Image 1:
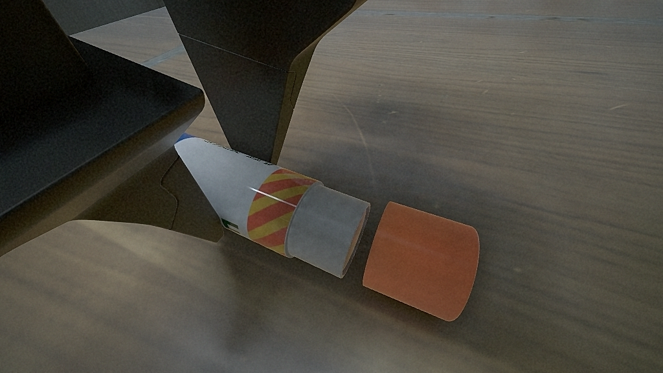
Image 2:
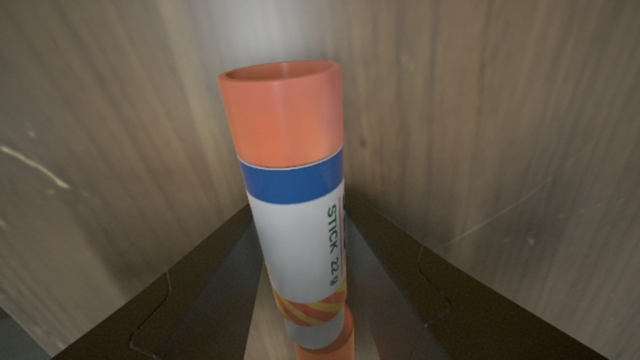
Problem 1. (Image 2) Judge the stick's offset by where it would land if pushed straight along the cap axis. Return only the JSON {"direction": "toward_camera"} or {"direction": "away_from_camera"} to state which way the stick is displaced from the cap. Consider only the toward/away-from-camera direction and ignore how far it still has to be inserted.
{"direction": "toward_camera"}

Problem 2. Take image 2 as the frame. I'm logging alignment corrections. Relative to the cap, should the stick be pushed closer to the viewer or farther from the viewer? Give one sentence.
It should be pushed farther from the viewer.

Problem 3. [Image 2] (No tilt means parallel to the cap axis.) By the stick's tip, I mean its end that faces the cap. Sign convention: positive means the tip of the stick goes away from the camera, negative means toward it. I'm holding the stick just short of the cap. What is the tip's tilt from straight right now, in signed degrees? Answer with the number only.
5

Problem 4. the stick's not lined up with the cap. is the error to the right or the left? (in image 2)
to the left

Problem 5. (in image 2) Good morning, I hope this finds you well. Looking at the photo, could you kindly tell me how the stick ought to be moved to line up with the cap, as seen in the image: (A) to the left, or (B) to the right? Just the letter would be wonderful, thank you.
B

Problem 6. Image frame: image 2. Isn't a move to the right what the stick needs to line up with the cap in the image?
Yes
